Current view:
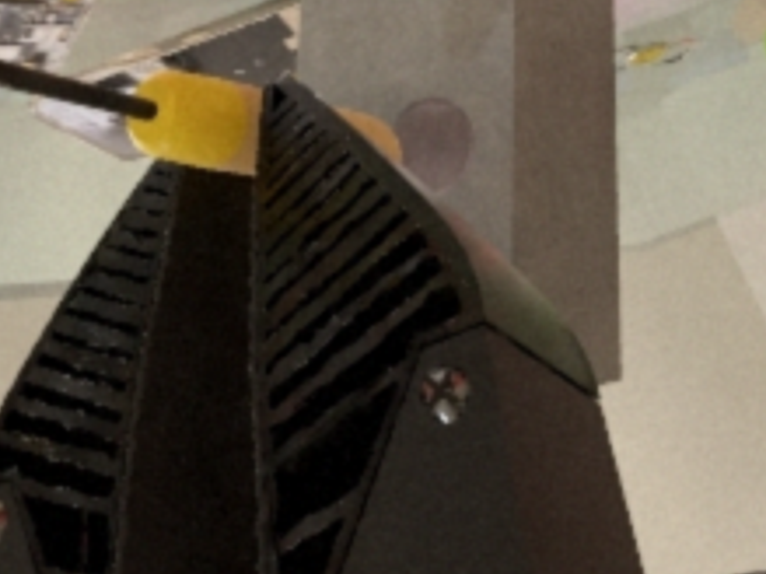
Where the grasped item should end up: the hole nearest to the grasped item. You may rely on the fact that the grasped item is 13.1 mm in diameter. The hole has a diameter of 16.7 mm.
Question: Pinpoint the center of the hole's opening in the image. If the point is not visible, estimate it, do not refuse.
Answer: (430, 146)

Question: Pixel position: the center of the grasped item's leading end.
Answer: (376, 154)

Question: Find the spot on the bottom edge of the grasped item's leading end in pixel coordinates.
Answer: (371, 185)

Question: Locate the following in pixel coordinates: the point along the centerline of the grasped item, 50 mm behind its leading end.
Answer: (208, 122)

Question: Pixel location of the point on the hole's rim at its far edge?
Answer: (393, 140)

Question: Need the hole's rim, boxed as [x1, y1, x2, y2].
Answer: [393, 103, 469, 190]

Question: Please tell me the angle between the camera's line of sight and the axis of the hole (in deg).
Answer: 32 degrees

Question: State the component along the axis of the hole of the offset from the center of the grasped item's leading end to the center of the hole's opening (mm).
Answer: 12 mm

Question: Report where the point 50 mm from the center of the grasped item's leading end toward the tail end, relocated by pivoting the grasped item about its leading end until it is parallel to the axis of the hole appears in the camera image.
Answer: (173, 120)

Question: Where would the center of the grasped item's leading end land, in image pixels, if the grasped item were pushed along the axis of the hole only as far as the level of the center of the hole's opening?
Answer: (412, 160)

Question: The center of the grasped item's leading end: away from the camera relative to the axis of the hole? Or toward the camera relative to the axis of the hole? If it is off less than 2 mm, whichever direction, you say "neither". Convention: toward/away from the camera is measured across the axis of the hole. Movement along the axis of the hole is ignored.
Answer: away

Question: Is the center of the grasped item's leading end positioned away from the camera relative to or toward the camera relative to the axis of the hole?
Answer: away

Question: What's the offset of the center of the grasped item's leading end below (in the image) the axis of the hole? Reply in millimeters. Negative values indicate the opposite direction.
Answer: 3

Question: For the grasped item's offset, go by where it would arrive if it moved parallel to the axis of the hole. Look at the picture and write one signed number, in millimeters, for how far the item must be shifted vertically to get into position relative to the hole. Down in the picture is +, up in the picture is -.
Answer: -3 mm

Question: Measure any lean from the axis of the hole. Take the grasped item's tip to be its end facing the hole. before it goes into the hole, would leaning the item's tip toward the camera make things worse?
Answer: no

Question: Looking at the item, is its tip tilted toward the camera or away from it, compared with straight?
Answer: away

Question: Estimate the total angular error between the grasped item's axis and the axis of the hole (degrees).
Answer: 8 degrees
